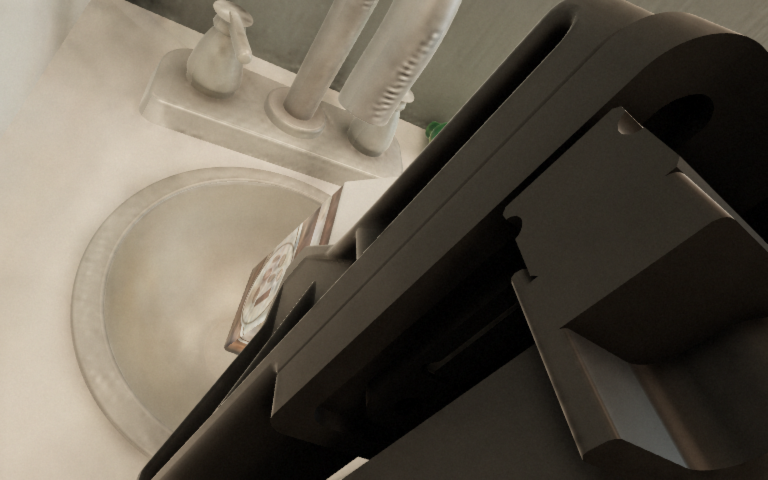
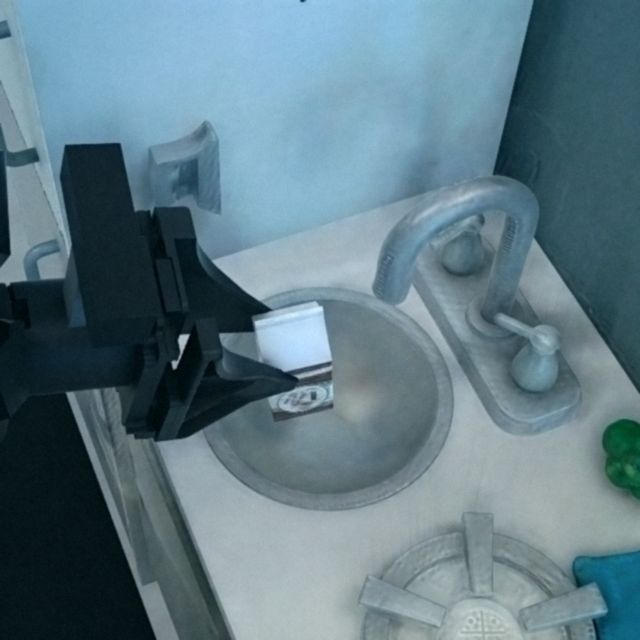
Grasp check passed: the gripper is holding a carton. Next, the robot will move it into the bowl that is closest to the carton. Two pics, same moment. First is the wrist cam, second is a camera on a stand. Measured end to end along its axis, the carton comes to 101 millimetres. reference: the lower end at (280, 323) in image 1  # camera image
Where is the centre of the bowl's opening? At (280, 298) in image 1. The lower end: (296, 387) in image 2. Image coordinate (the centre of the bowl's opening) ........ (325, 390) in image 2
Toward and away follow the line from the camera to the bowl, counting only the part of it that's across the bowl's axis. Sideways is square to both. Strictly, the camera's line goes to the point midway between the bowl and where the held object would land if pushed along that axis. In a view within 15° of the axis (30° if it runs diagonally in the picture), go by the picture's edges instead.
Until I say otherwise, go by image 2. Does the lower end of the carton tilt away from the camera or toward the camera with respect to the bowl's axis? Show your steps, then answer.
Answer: If it were straight, the carton would be seen about 31° from end-on
It's seen about 22° from end-on
Its rear end leans 31 - 22 = 9° toward the camera, so its lower end points away from the camera
Answer: away
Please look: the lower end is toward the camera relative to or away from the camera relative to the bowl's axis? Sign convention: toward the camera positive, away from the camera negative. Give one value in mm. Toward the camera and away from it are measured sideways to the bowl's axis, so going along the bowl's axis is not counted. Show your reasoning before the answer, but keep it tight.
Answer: Image 2: lower end at (296, 387), bowl at (325, 390)
Image 1: lower end at (280, 323), bowl at (280, 298)
Let g be the gap along the axis, d the offset away from image 2's camera, and s the offset to the right in image 2
s ≈ -17.8 mm
In image 2 it looks 0.7 mm out along the axis: 0.51 g + 0.86 d + 0.02 s = 0.7
In image 1 it looks 6.1 mm across the axis (right is positive): -1.0 d - 0.03 s = 6.1
Solving: g = 11.5 mm, d = -5.6 mm
Answer: 5.6
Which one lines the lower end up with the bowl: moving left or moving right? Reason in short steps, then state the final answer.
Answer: Lower end at (296, 387), bowl at (325, 390)
Gap along the axis ≈ 11.5 mm
Pushed straight in, it lands at (296, 396)
Its miss has a component of 28.8 px left
Scale that way ≈ 1.62 px/mm
Offset = 28.8 / 1.62 = 17.8 mm
Answer: right
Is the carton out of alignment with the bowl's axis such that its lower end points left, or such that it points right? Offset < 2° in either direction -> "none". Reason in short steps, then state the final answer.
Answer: Lower end at (296, 387)
50 mm back along its center line: (293, 353)
If it were straight, that would be at (298, 342)
The difference has a component of 5.0 px left
At about 1.75 px/mm, that's 5.0 / 1.75 = 2.9 mm
Its rear end leans asin(2.9 / 50) = 3° that way, so its lower end points right
Answer: right
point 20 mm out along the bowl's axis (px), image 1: (297, 277)
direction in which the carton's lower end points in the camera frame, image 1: [-0.60, 0.42, 0.68]
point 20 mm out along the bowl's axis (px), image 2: (327, 373)
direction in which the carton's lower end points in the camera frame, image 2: [0.03, 0.43, 0.90]
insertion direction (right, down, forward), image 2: [-0.04, 0.56, 0.83]
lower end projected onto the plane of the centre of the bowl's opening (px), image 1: (271, 334)
